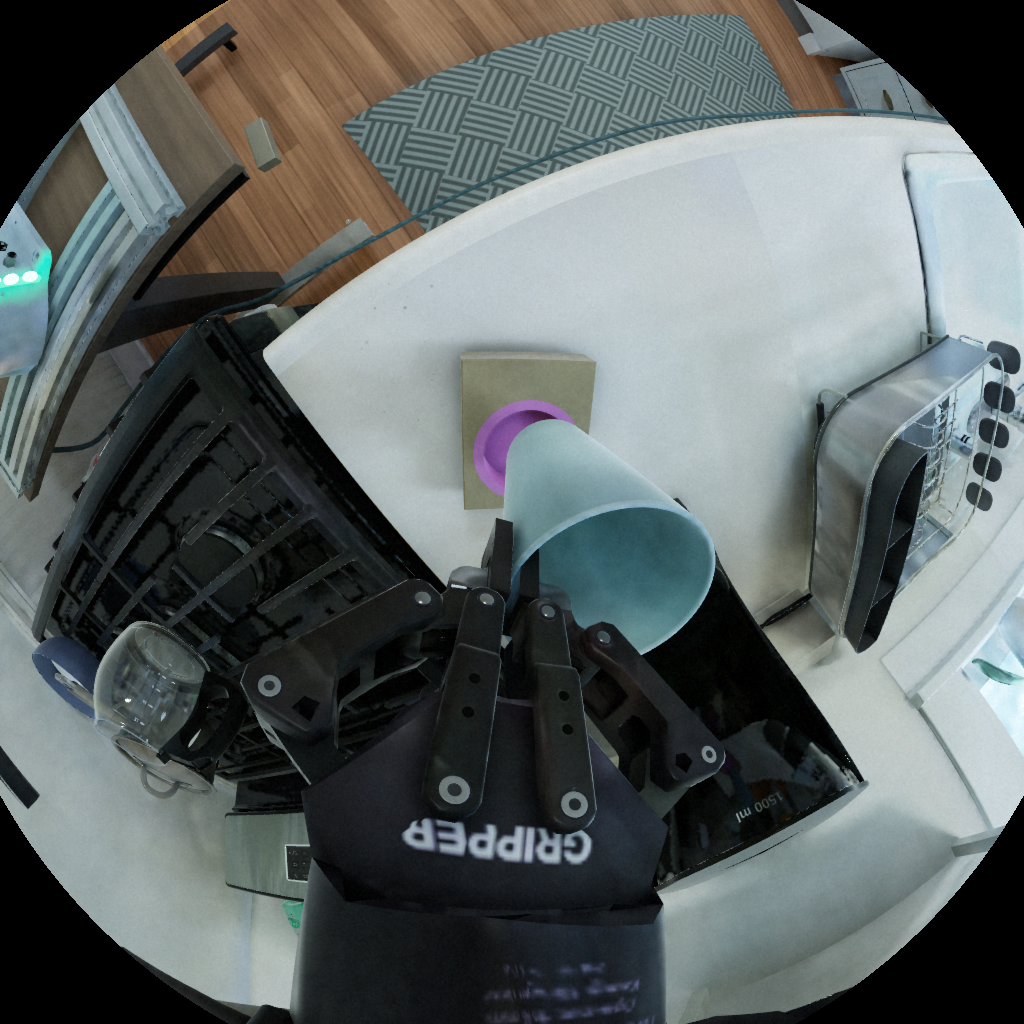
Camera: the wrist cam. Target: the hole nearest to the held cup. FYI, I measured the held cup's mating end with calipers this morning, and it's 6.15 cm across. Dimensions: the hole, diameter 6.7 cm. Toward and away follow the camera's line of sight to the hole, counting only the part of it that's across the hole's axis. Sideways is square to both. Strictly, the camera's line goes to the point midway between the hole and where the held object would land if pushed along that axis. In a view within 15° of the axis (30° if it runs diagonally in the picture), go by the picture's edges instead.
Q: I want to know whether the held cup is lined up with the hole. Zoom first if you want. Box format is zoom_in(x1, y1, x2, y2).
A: zoom_in(410, 240, 780, 610)
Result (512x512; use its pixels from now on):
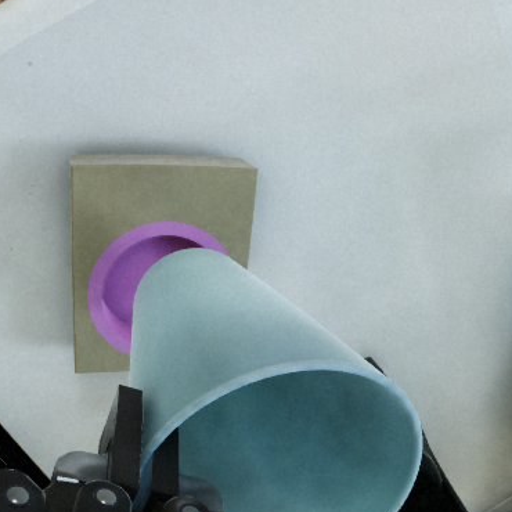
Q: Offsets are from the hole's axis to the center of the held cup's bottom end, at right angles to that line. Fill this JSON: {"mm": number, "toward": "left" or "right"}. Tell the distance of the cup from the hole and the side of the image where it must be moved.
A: {"mm": 11, "toward": "left"}
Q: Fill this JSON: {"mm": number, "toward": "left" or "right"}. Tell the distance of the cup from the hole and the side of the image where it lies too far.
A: {"mm": 11, "toward": "right"}
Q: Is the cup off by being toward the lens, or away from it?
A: Toward the lens, 9 mm.
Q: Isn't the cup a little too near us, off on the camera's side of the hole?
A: Yes
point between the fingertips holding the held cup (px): [137, 420]
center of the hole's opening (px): [163, 294]
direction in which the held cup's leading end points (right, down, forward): [-0.12, -0.53, 0.84]
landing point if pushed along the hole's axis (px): [176, 271]
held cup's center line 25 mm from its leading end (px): [203, 327]
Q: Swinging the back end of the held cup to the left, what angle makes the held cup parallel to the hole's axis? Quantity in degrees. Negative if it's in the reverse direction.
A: -1
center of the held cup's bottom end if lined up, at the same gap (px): [177, 328]
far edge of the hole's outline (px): [186, 342]
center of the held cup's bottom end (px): [192, 302]
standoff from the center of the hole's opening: 4.0 cm
